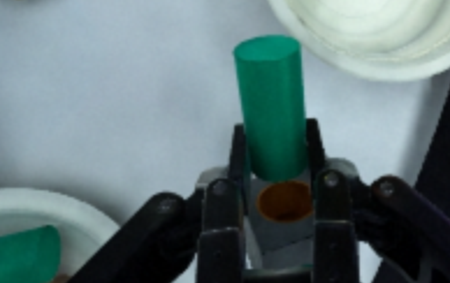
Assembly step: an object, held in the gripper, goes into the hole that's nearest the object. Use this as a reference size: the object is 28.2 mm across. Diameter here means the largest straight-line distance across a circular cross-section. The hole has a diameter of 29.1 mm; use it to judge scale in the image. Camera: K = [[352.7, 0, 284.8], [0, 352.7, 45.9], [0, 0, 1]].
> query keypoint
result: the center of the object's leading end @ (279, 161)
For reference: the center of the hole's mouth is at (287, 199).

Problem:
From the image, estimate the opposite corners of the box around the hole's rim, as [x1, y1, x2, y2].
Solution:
[258, 181, 316, 221]

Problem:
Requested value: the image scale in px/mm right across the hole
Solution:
2.0

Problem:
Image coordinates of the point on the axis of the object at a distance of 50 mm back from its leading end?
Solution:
(269, 67)

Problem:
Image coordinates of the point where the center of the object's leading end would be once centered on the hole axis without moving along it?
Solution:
(283, 157)

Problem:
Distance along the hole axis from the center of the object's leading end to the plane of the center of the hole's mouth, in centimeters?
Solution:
2.39 cm

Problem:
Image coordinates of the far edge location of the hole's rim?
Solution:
(285, 181)

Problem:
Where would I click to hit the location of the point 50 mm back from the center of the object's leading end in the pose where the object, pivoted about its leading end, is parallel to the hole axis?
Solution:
(270, 61)

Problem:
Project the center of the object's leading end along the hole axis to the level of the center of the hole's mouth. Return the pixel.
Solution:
(283, 203)

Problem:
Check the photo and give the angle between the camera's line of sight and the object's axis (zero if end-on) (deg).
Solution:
50°

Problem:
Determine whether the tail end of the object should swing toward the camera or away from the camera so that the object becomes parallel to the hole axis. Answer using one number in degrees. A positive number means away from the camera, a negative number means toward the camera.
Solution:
7

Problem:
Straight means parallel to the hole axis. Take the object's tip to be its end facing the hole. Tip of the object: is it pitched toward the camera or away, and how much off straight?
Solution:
Away, 7°

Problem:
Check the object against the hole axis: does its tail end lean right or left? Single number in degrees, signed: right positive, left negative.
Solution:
-1
